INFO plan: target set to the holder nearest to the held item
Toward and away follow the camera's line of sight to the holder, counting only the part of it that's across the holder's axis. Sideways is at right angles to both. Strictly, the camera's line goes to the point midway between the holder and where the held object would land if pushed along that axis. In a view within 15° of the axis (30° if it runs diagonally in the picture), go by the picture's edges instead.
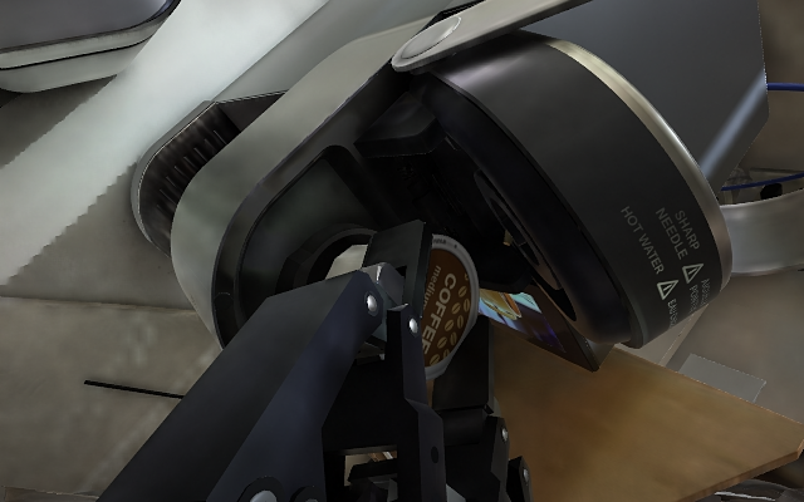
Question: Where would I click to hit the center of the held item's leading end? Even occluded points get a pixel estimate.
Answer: (359, 287)
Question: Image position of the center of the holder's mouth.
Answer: (355, 286)
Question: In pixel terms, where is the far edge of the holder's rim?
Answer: (391, 306)
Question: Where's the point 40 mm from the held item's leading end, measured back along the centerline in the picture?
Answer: (423, 305)
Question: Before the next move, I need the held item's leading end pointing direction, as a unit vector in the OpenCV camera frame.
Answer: [-0.64, -0.10, 0.76]
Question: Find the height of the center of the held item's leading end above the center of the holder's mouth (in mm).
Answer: 4.1 mm
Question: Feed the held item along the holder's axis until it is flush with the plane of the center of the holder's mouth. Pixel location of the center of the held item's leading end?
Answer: (355, 284)
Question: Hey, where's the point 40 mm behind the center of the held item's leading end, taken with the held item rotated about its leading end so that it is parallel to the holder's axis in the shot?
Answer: (414, 319)
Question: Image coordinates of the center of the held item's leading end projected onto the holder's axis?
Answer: (359, 288)
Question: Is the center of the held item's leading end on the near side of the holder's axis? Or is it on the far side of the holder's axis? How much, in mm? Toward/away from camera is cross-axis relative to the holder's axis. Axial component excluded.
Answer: Near side, 0.3 mm
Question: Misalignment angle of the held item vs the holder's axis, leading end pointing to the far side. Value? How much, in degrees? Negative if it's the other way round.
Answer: -1
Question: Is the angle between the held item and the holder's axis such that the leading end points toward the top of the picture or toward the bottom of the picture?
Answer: Down
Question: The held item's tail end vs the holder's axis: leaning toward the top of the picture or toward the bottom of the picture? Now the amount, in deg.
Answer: Up, 8°
